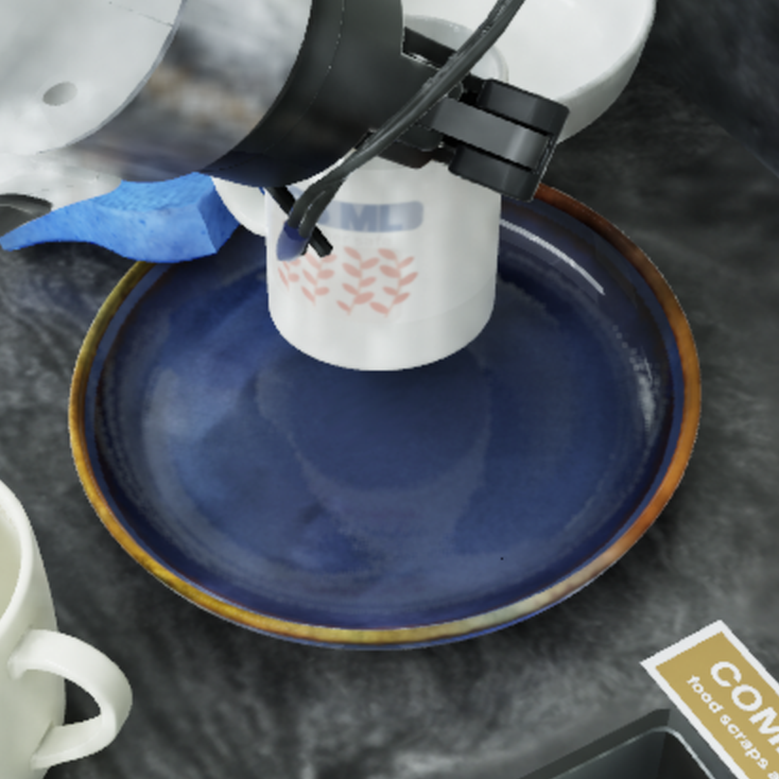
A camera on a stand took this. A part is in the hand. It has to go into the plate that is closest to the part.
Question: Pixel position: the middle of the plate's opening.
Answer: (374, 378)

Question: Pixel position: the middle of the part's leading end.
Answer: (380, 302)

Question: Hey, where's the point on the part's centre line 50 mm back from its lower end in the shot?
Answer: (381, 187)

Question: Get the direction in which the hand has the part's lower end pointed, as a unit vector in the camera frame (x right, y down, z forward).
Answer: [0.12, 0.70, 0.70]

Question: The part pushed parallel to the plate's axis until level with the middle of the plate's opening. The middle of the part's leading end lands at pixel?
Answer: (381, 324)

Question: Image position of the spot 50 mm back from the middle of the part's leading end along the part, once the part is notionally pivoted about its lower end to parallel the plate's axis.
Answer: (374, 204)

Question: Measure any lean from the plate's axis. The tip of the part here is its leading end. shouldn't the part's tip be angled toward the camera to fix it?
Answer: no

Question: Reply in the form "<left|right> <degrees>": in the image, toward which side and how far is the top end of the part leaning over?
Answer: right 3

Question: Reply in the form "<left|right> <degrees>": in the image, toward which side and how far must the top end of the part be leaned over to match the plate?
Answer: left 3

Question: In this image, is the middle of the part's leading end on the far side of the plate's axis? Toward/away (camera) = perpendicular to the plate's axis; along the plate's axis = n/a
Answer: Yes

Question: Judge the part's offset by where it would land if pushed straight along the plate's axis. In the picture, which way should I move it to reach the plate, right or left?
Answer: left

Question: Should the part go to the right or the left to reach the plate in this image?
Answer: The left
